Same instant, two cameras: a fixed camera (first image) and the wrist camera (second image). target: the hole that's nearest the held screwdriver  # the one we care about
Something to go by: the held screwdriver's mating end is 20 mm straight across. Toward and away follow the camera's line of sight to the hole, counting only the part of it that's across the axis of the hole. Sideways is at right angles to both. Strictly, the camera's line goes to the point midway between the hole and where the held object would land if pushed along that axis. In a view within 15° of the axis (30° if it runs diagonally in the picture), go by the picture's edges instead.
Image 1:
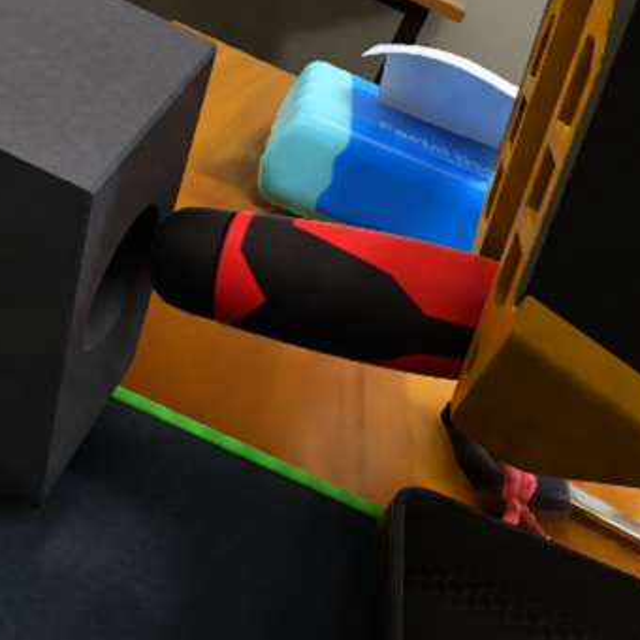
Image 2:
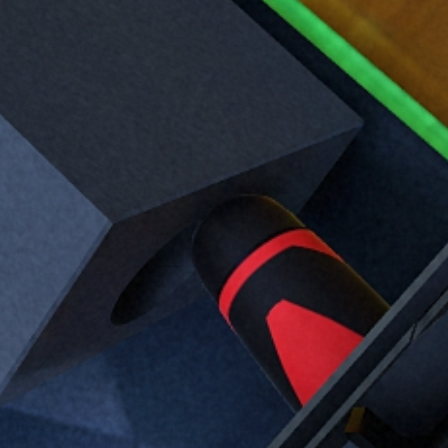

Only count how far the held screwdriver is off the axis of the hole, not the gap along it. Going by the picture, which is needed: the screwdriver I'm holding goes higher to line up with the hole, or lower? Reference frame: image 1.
lower
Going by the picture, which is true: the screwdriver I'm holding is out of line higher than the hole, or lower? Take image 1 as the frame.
higher
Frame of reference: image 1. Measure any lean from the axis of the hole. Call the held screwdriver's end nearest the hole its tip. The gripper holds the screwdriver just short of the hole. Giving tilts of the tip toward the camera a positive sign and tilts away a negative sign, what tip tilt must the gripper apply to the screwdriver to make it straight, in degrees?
+8°
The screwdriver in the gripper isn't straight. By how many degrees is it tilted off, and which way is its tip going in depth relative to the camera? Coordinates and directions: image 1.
8°, tip away from the camera
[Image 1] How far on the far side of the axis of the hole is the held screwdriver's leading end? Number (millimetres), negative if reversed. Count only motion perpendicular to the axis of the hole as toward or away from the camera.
9.7
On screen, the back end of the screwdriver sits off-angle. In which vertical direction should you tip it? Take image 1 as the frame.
Down
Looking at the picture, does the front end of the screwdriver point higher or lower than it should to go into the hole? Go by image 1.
lower
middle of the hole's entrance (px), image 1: (122, 277)
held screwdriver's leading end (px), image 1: (154, 250)
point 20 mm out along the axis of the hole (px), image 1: (243, 334)
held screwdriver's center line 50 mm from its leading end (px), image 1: (465, 319)
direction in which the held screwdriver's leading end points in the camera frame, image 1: [-0.96, -0.23, 0.14]
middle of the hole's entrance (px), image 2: (171, 267)
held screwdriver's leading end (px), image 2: (220, 217)
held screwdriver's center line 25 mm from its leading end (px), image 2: (317, 330)
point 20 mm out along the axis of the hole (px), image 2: (261, 355)
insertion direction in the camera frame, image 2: [-0.74, -0.65, 0.16]
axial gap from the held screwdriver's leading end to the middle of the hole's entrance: 0.9 mm
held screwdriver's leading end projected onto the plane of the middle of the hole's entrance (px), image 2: (216, 213)
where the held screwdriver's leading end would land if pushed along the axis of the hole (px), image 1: (149, 248)
